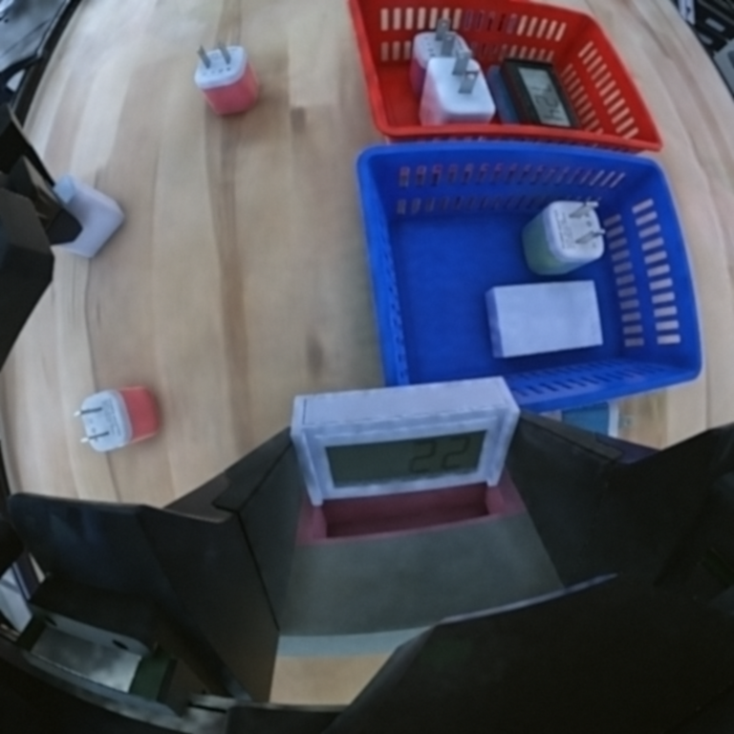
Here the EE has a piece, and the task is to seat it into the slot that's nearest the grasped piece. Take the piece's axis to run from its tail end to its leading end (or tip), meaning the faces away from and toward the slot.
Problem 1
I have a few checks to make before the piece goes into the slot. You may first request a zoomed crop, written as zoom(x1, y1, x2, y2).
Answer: zoom(230, 260, 630, 660)
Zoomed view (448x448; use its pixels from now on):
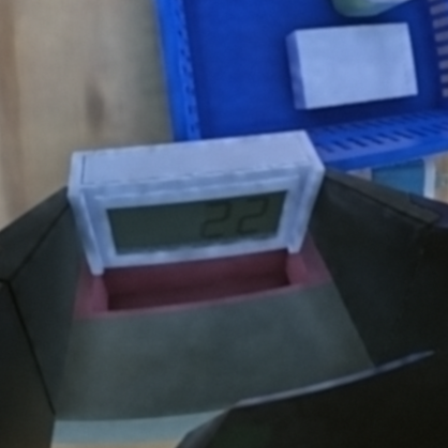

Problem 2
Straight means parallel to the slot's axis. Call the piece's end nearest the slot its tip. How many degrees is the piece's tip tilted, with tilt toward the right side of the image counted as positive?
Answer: -4°
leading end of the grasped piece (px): [195, 245]
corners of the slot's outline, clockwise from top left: [95, 260], [291, 232], [310, 281], [92, 312]
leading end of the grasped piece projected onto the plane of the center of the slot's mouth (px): [196, 265]
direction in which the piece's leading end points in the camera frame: [0.06, 0.79, 0.60]
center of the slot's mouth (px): [198, 273]
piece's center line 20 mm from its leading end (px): [195, 199]
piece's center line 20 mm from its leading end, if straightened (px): [190, 195]

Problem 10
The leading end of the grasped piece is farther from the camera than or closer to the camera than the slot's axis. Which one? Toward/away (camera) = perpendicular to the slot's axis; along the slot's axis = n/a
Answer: farther

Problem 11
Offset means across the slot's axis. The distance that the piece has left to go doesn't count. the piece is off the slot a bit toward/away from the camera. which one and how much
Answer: away, 3 mm
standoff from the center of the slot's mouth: 10 mm

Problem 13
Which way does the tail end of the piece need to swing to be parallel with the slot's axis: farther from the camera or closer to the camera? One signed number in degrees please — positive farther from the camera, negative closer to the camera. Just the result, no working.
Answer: +5

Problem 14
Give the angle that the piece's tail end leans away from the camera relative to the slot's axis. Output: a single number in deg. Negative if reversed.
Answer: -5
